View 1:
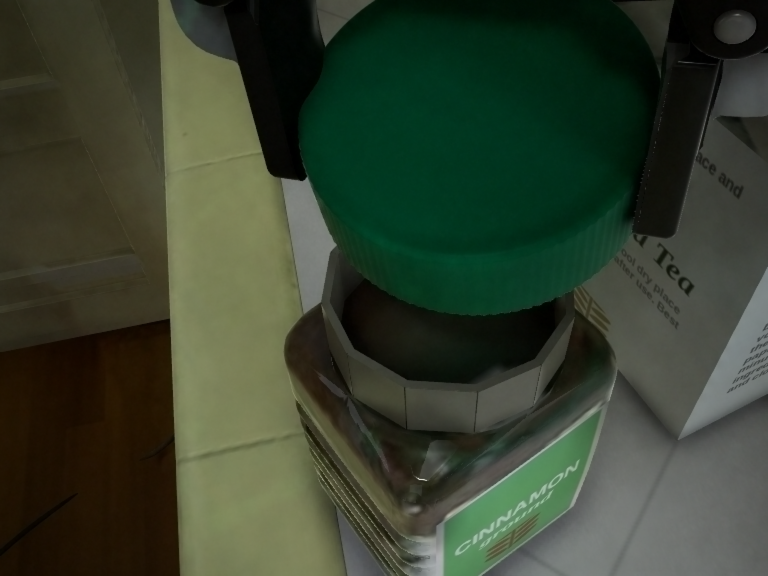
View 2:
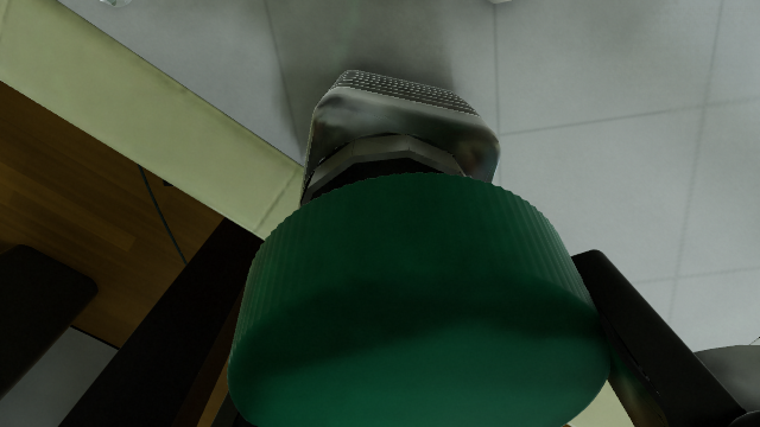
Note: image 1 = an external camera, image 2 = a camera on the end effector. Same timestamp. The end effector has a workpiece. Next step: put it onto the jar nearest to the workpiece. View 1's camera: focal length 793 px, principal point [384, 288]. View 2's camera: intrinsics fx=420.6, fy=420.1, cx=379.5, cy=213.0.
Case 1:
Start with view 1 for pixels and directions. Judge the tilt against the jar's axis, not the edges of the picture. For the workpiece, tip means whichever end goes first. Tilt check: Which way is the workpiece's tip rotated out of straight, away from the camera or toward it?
The tip is rotated 13° away from the camera.

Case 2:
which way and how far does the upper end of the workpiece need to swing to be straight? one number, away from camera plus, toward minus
+13°

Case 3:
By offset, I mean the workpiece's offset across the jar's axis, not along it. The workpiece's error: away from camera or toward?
Away from the camera.

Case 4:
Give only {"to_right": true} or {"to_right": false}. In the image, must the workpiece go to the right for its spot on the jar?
{"to_right": false}

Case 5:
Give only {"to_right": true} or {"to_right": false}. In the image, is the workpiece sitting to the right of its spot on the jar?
{"to_right": true}

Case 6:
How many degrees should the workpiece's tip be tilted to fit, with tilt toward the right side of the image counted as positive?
-6°

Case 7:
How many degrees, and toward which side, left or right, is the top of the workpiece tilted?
6 degrees, left
